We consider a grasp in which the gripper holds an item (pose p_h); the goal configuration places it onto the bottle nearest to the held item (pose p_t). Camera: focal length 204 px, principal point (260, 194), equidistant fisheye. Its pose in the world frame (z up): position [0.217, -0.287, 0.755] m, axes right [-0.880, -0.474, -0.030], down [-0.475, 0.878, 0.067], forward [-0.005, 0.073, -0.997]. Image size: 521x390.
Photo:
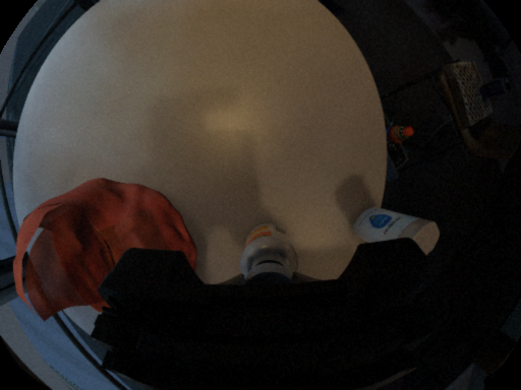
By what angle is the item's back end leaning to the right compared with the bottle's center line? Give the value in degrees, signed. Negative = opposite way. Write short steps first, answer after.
Leading end at (269, 282)
10 mm back along its center line: (269, 289)
If it were straight, that would be at (269, 288)
The difference has a component of 0.1 px to the left
At about 1.29 px/mm, that's 0.1 / 1.29 = 0.1 mm
Its back end leans asin(0.1 / 10) = 1° that way, so its leading end points to the right
Answer: -1
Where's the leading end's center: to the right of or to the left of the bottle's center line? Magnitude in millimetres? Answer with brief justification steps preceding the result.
Leading end at (269, 282), bottle at (269, 276)
Gap along the axis ≈ 5.8 mm
Pushed straight on, it lands at (269, 278)
Its miss has a component of 0.4 px to the left
Scale that way ≈ 1.18 px/mm
Offset = 0.4 / 1.18 = 0.3 mm
Answer: Left, 0.3 mm
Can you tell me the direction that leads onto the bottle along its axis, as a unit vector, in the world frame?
[0.00, 0.00, -1.00]
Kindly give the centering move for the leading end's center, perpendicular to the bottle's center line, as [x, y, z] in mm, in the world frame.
[0.9, -2.3, 0.0]
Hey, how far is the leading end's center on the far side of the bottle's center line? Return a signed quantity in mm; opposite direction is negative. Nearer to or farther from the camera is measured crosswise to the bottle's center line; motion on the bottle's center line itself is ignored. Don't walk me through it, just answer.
2.5
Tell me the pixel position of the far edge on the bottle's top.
(269, 291)
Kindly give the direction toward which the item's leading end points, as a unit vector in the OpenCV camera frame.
[0.03, -0.19, 0.98]
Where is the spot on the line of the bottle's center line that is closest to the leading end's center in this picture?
(269, 279)
